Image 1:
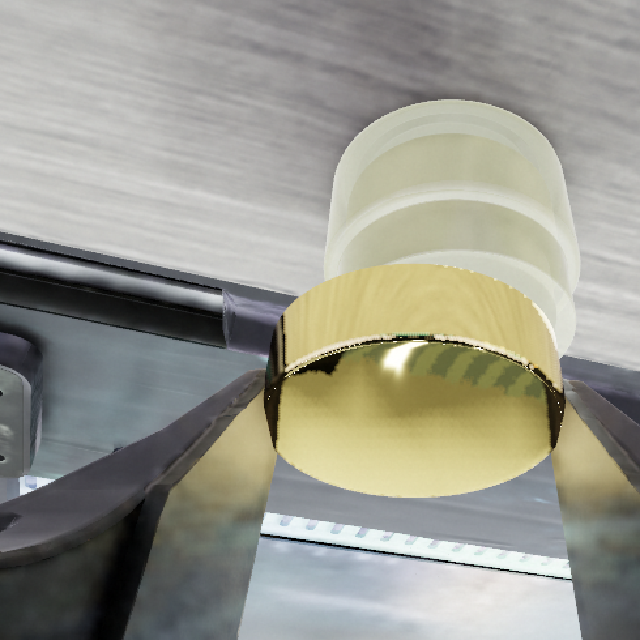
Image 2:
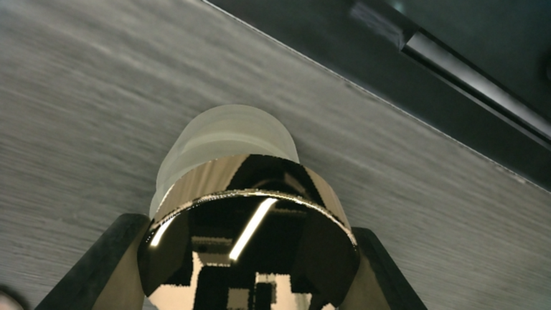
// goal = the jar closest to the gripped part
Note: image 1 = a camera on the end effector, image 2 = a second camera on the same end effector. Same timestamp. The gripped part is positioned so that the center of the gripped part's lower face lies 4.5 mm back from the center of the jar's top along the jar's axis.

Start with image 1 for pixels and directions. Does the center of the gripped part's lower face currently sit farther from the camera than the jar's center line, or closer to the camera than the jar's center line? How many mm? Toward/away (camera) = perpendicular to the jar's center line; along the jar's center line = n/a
1.8 mm farther
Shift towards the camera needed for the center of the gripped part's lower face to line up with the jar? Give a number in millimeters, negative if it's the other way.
1.8
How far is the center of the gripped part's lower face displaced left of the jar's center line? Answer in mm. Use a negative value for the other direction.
7.9
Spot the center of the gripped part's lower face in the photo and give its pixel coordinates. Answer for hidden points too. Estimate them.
(414, 358)
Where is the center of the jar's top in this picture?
(453, 333)
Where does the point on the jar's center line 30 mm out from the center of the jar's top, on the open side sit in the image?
(459, 476)
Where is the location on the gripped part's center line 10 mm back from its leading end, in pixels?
(413, 402)
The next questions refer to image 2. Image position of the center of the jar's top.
(228, 226)
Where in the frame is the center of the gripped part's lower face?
(252, 233)
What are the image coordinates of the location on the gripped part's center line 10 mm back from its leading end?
(251, 261)
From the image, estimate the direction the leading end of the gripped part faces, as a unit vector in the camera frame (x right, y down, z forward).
[-0.05, -0.49, 0.87]
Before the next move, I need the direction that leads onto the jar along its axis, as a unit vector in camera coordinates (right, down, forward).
[-0.05, -0.49, 0.87]
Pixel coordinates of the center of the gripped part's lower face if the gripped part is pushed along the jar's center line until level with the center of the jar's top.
(253, 222)
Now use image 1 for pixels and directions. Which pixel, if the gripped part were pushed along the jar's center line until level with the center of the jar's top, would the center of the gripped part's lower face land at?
(414, 339)
